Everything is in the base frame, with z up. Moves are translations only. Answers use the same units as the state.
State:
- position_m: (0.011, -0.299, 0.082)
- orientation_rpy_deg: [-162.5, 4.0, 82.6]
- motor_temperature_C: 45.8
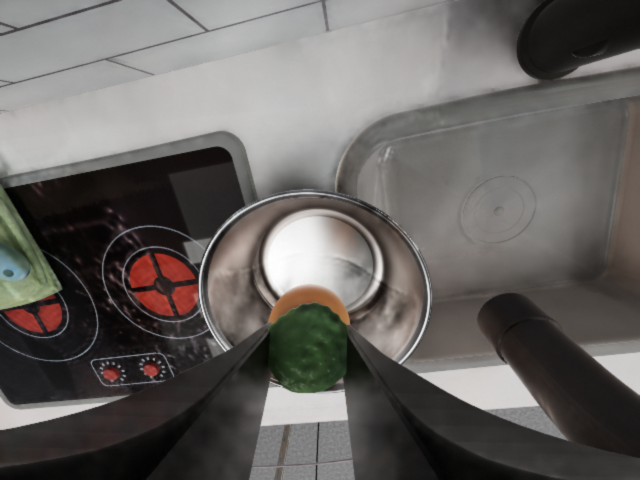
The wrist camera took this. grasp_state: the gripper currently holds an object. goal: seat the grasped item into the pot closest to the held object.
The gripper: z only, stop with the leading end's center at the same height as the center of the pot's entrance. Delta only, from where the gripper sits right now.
(0.000, 0.000, -0.008)

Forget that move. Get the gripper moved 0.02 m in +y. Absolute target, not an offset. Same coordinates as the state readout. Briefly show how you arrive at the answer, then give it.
Now at (0.011, -0.299, 0.082)
Move by (0.000, 0.020, 0.000)
x: 0.011 + 0.000 = 0.011
y: -0.299 + 0.020 = -0.279
z: 0.082 + 0.000 = 0.082
=> (0.011, -0.279, 0.082)
